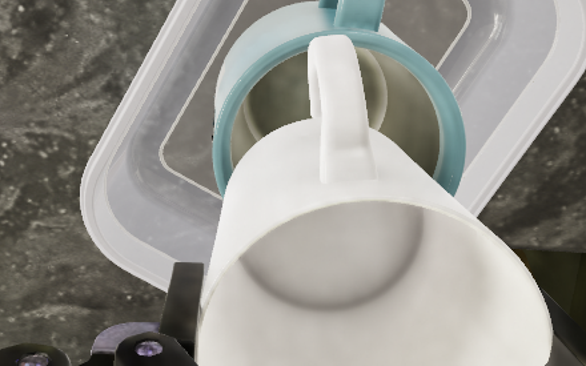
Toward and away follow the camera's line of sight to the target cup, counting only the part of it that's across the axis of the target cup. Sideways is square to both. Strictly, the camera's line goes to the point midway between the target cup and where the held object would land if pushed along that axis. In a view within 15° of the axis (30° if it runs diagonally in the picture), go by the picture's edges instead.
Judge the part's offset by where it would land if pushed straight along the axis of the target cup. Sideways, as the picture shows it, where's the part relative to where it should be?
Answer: Too far left
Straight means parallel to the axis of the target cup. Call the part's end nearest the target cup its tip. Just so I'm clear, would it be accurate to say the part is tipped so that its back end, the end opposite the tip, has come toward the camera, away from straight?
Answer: Yes
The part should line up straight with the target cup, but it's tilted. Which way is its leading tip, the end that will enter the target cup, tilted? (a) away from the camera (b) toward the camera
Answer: a
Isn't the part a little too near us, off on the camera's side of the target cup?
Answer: No
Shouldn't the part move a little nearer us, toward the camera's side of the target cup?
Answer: Yes
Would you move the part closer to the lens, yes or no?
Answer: Yes
